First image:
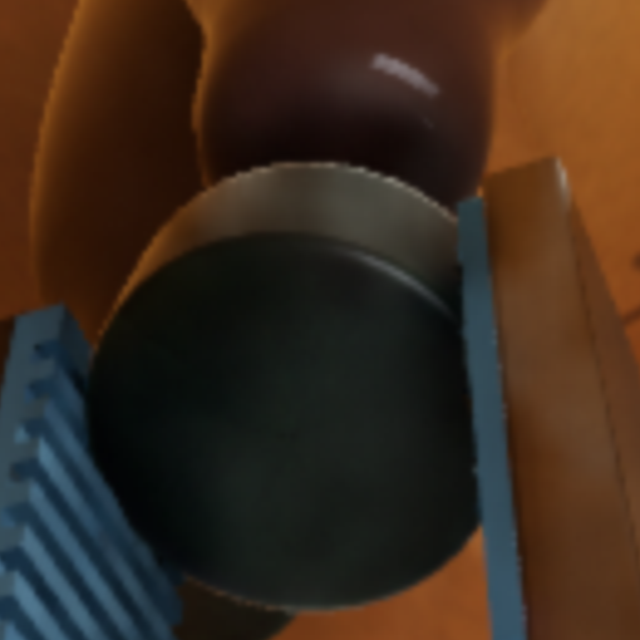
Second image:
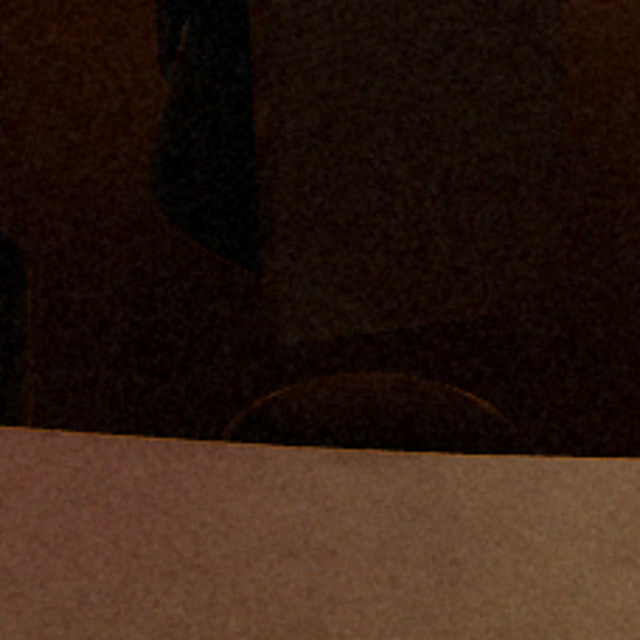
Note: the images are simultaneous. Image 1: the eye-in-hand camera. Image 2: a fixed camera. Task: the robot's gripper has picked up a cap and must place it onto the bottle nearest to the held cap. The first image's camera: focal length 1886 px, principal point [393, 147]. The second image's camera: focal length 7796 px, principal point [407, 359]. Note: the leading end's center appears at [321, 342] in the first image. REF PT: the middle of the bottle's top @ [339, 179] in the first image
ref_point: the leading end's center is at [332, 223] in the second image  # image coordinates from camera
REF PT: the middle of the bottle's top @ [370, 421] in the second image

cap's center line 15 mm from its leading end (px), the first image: [291, 436]
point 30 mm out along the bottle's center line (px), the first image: [316, 418]
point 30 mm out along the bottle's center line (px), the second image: [370, 93]
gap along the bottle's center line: 17.8 mm
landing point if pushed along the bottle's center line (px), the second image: [332, 416]
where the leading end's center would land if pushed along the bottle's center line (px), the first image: [334, 209]

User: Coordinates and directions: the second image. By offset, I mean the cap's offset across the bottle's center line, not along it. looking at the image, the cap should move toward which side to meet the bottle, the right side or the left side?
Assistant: the right side

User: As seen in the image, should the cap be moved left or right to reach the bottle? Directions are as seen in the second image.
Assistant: Right

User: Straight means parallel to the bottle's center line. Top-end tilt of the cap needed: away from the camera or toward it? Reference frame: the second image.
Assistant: The top end needs tilting 3° toward the camera.

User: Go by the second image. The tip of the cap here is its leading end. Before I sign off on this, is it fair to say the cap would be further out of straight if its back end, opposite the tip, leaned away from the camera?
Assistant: Yes

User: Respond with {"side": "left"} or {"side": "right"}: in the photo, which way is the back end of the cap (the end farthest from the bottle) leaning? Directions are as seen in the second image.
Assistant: {"side": "right"}

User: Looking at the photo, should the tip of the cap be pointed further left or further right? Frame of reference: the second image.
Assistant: It should be pointed further right.

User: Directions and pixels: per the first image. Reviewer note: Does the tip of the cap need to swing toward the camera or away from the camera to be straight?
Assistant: The tip needs to swing 13° toward the camera.
